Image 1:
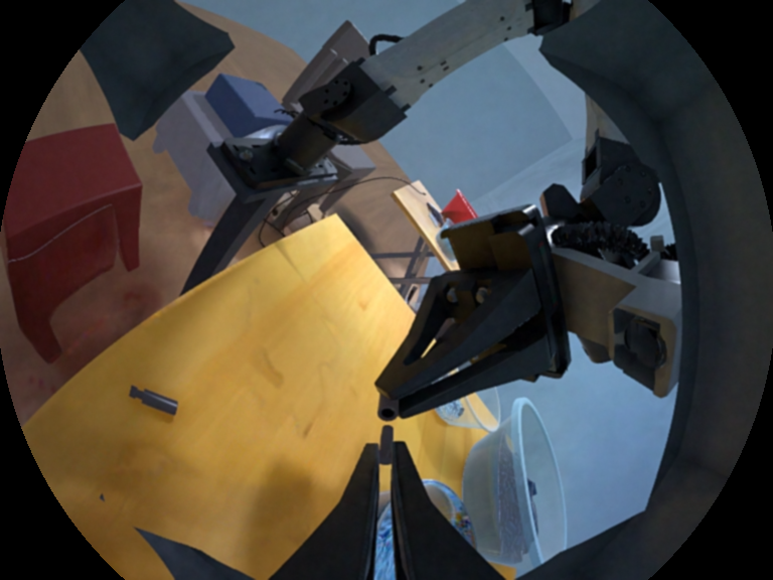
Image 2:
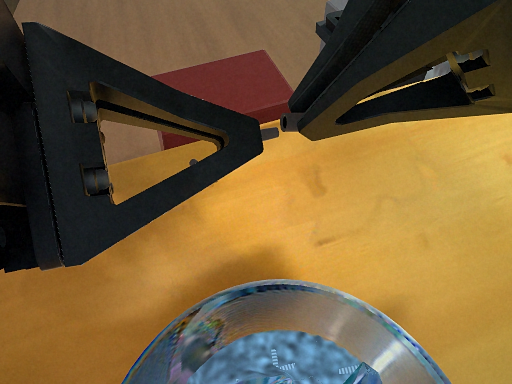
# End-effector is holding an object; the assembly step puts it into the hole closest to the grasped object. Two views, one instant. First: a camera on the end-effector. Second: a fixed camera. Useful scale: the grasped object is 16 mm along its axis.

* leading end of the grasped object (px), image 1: x=387, y=428
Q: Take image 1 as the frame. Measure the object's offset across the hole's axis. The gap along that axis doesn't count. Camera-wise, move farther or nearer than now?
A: Nearer
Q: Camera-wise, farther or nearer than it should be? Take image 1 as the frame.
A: Farther
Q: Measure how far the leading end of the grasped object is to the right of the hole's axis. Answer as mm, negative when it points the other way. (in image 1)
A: +1
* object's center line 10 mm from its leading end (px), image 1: x=386, y=448
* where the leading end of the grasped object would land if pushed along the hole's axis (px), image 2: x=285, y=131
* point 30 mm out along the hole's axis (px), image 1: x=382, y=471
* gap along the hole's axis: 4 mm
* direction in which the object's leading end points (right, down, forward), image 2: [0.92, -0.24, 0.31]
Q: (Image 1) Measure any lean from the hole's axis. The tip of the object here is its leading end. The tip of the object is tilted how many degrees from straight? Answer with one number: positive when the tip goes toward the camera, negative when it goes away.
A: +10°
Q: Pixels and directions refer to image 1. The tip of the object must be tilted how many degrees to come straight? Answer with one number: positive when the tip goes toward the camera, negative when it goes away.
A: -10°
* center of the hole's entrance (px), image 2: x=283, y=122
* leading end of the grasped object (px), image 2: x=276, y=132
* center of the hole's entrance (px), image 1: x=387, y=414
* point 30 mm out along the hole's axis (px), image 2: x=217, y=123
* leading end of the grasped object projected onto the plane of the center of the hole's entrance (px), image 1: x=388, y=421
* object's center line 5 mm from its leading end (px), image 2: x=266, y=134
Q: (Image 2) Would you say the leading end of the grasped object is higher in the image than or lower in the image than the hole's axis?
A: lower
